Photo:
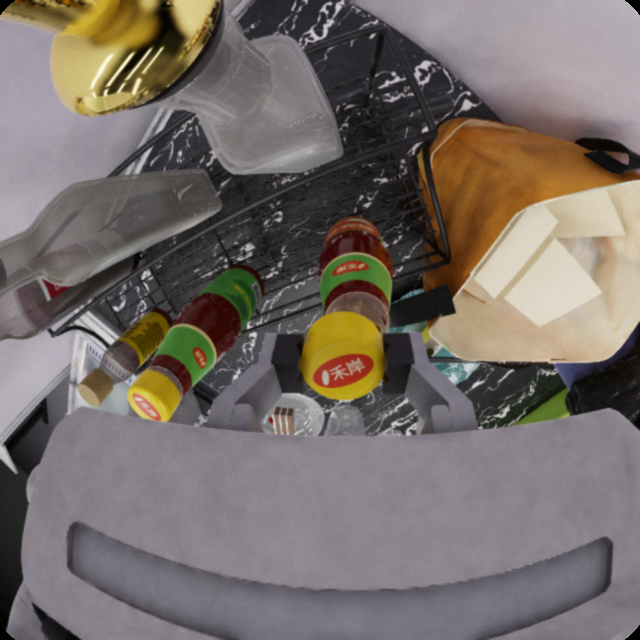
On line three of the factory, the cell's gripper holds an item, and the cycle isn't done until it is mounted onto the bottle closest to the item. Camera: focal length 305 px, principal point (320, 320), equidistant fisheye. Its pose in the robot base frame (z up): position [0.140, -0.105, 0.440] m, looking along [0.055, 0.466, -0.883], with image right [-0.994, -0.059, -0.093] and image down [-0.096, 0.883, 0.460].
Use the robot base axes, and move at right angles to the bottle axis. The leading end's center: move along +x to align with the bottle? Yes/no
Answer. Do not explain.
no
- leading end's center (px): (343, 345)
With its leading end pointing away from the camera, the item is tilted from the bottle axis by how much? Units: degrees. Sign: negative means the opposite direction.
-1
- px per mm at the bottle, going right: 2.4
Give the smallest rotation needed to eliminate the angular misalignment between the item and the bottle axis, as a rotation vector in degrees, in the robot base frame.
[1, 1, 0]
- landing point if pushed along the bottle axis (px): (343, 342)
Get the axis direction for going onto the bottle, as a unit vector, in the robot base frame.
[0.00, 0.00, -1.00]
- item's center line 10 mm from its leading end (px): (343, 360)
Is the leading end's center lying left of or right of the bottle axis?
left
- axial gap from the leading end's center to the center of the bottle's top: 2.7 mm
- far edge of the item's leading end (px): (343, 375)
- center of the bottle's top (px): (357, 343)
